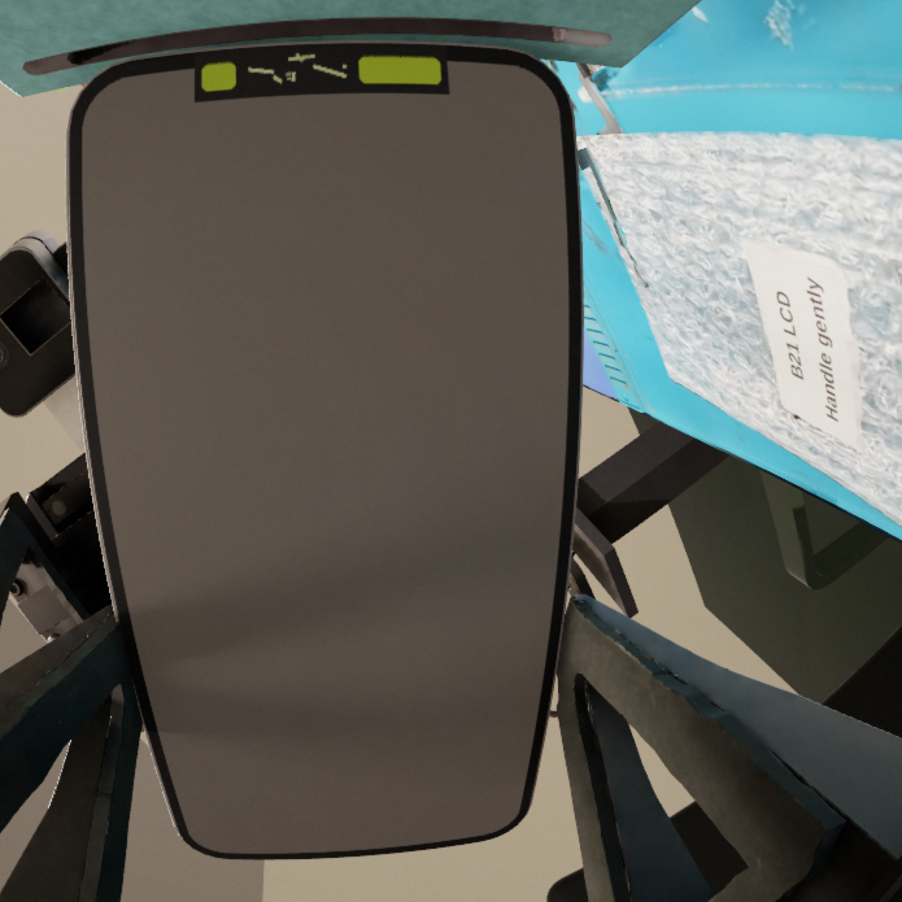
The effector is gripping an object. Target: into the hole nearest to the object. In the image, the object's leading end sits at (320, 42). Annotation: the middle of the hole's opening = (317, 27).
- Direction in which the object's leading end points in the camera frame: [-0.04, -0.98, -0.19]
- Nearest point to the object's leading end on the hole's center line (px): (318, 43)
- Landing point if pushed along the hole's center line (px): (319, 27)
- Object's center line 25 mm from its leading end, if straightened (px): (329, 212)
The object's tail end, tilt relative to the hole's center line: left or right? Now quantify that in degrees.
Left, 1 deg
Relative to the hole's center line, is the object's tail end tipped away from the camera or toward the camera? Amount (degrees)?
Away, 4 deg
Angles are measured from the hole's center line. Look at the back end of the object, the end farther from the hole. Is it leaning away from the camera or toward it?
Away
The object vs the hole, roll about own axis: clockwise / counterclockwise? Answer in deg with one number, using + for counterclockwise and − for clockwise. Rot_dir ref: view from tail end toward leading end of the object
-1
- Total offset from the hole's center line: 0 mm
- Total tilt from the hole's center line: 4 deg
